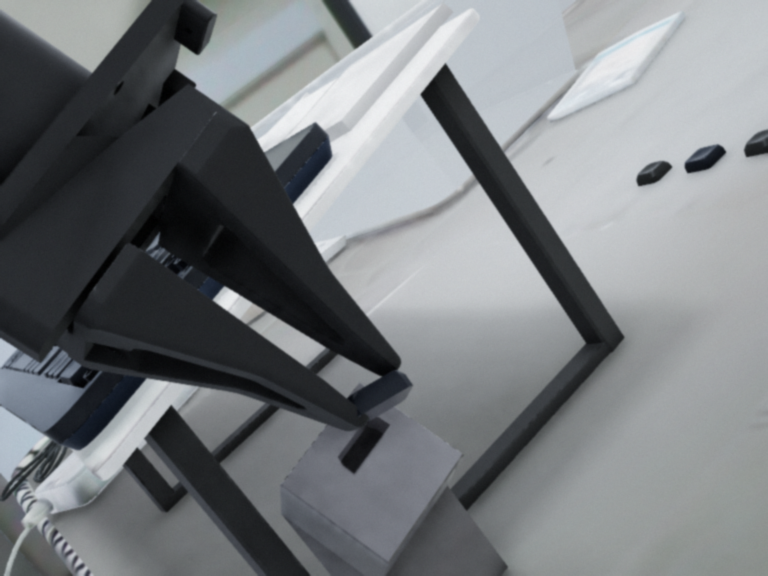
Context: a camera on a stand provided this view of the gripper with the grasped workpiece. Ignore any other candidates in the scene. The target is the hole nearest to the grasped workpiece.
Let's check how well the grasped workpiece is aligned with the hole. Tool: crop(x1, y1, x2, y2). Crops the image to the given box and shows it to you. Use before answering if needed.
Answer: crop(280, 330, 460, 510)
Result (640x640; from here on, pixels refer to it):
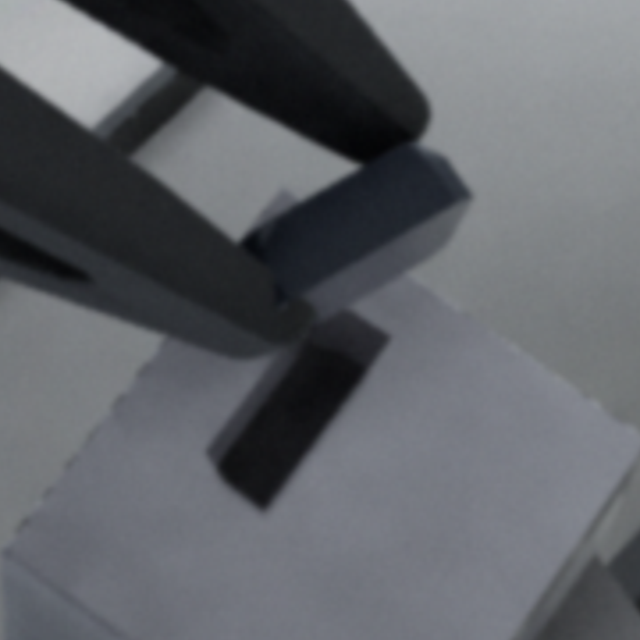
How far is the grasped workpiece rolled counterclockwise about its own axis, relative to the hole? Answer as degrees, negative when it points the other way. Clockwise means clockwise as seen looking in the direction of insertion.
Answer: -23
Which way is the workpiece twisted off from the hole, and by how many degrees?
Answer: Clockwise, 23°
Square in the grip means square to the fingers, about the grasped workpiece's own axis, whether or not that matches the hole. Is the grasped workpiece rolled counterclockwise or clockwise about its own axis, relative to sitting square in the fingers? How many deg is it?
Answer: 29° clockwise
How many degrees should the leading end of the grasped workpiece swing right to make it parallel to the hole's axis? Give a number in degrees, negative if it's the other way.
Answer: 3
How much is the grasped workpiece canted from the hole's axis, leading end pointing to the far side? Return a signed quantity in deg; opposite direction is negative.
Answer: 6
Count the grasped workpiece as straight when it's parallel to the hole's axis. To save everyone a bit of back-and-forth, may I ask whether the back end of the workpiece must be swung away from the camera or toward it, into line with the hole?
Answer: Away
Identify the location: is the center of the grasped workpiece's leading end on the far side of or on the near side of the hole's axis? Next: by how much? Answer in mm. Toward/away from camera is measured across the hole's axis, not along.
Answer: 1.8 mm to the far side
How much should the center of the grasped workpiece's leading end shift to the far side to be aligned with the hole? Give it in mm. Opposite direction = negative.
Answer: -1.8
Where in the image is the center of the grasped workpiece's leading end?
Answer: [326, 274]
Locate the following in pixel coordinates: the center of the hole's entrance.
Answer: [295, 399]
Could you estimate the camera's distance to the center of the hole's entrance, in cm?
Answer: 29.7 cm
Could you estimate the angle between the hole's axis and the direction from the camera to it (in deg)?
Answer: 18
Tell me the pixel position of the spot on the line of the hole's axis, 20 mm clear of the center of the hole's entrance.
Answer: [311, 323]
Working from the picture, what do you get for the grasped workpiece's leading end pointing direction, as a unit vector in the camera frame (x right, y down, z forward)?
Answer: [-0.11, 0.34, 0.93]
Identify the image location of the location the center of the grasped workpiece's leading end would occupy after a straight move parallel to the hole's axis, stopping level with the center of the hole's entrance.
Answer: [303, 380]
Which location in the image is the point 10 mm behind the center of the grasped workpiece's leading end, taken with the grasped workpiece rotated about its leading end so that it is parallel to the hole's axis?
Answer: [336, 229]
